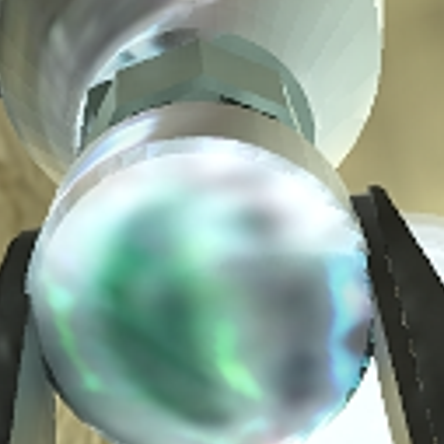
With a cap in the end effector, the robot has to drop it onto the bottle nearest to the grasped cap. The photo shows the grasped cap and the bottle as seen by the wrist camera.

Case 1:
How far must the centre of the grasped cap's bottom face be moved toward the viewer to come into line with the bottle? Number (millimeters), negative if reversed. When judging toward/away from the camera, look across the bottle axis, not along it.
-0.5
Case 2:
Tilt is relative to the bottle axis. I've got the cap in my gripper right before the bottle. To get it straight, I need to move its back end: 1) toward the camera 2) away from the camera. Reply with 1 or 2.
2
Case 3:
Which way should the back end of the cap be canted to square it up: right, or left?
It should be canted right.
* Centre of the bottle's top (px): [200, 186]
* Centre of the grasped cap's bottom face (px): [203, 255]
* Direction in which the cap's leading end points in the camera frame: [0.05, -0.26, 0.96]
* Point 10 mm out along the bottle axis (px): [205, 230]
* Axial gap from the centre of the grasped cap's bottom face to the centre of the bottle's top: 16.0 mm
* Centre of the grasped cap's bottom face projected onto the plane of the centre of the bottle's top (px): [195, 182]
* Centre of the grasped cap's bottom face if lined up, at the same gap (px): [209, 259]
